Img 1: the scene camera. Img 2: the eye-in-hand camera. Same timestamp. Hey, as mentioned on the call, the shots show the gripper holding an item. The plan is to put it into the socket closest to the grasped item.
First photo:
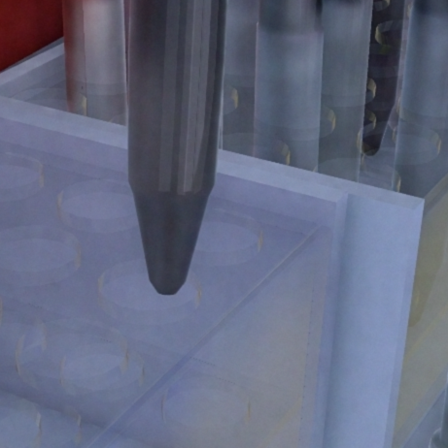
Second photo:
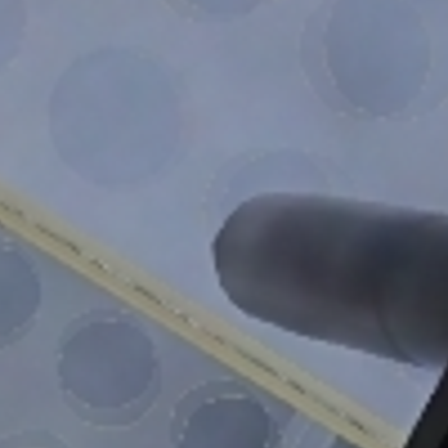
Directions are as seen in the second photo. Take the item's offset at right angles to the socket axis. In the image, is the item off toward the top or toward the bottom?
Bottom
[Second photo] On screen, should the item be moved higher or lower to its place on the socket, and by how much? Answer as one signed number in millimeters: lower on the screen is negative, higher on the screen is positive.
+2 mm
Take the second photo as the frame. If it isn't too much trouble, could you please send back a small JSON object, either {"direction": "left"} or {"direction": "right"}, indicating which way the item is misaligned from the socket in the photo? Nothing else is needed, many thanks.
{"direction": "left"}
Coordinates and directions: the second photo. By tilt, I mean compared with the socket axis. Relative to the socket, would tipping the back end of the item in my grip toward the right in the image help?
No
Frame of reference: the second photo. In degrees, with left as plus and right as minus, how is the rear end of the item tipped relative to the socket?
-12°
